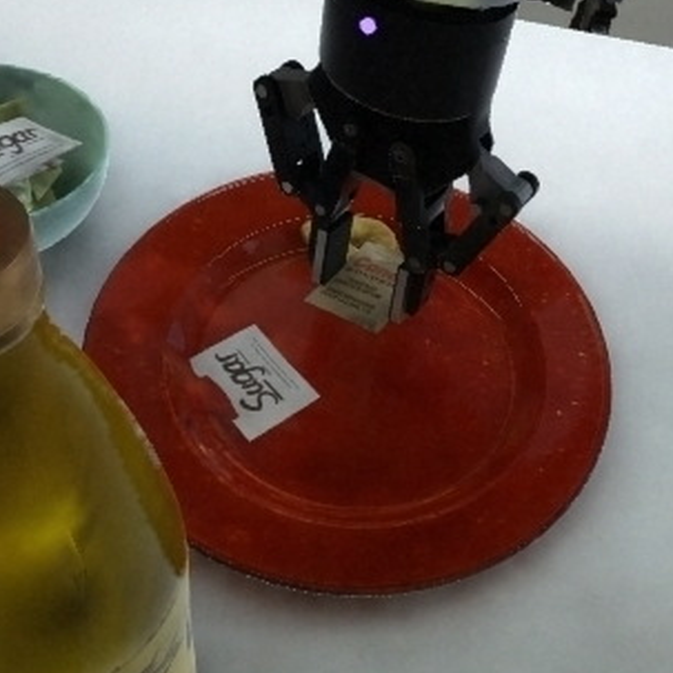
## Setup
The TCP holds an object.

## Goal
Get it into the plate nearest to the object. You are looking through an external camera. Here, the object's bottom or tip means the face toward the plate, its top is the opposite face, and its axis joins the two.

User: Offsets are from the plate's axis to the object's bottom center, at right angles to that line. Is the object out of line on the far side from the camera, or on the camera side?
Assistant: On the far side from the camera, 22.4 mm.
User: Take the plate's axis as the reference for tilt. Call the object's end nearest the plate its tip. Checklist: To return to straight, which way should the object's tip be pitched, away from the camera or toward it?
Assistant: The tip should be pitched 8° away from the camera.
